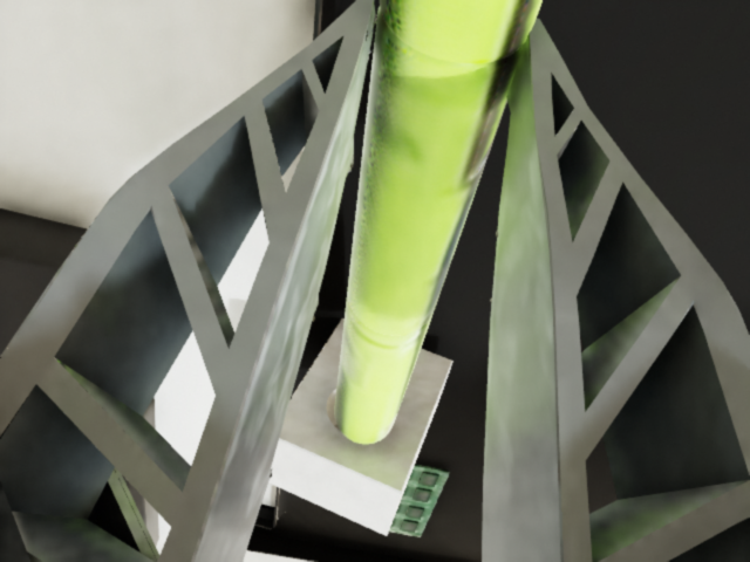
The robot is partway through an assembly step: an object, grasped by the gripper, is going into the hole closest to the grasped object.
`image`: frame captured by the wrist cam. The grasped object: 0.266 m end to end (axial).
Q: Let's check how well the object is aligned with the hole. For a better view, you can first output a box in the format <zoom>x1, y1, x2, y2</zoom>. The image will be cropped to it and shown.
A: <zoom>190, 162, 590, 562</zoom>
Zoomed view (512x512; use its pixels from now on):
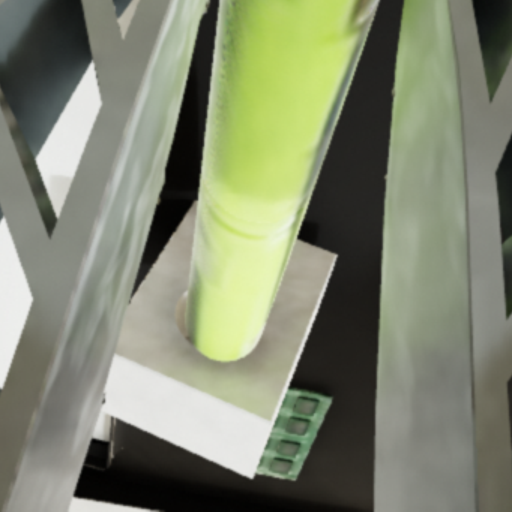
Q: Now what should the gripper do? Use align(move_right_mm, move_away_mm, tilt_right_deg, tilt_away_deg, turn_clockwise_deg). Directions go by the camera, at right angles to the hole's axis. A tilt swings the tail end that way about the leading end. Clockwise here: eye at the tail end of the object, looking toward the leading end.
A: align(-2.3, 6.5, 0, 15, 0)
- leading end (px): (224, 325)
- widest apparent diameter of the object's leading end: 76 px
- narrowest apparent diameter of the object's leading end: 72 px
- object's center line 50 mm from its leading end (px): (246, 230)
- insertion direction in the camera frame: [-0.15, 0.74, 0.66]
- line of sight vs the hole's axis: 37°
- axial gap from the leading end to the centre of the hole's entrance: 6.0 mm
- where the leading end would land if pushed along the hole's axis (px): (220, 339)
